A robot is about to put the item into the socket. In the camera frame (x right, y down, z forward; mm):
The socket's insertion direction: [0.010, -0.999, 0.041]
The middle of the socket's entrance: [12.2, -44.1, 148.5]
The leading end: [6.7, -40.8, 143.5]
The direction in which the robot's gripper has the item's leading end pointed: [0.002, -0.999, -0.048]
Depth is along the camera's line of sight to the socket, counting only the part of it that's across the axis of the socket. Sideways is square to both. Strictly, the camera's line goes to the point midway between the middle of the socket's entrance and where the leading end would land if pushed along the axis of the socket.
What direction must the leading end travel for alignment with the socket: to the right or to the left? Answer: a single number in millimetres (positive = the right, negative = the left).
5.1
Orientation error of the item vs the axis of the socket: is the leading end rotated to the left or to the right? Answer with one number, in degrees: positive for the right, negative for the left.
0
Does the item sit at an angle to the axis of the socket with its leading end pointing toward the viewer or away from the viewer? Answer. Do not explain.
toward
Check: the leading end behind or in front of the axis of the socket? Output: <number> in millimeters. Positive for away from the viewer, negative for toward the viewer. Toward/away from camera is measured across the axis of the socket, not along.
-5.2
